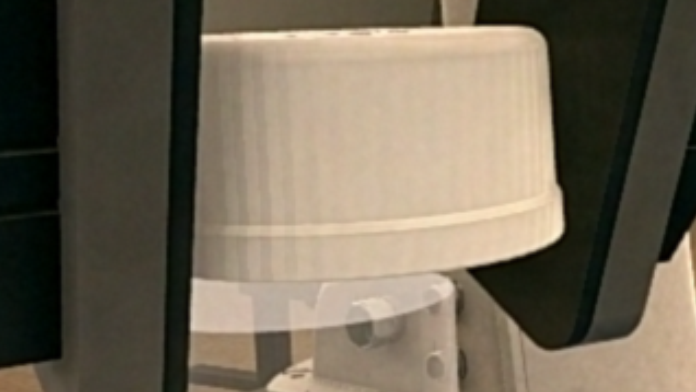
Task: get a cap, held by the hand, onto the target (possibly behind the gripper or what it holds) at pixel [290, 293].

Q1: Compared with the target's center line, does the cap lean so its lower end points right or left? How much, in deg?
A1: Right, 1°
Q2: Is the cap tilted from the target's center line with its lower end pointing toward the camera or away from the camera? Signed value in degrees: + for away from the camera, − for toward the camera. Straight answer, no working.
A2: 1
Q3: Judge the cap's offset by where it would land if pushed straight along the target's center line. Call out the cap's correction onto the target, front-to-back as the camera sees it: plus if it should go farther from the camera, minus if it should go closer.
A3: +4.2 mm
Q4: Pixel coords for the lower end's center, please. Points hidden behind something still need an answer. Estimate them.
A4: (356, 239)
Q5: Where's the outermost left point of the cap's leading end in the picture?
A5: (137, 253)
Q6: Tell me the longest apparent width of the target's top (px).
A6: 336 px
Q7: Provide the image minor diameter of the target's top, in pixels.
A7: 64 px
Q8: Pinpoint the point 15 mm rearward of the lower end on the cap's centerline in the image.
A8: (343, 32)
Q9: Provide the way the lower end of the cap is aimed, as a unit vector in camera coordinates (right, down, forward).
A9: [0.03, 0.99, 0.16]
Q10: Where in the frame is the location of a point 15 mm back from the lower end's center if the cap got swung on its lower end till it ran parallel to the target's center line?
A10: (346, 32)
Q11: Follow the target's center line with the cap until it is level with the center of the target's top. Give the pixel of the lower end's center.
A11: (358, 300)
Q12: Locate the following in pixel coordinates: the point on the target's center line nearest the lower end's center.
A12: (286, 234)
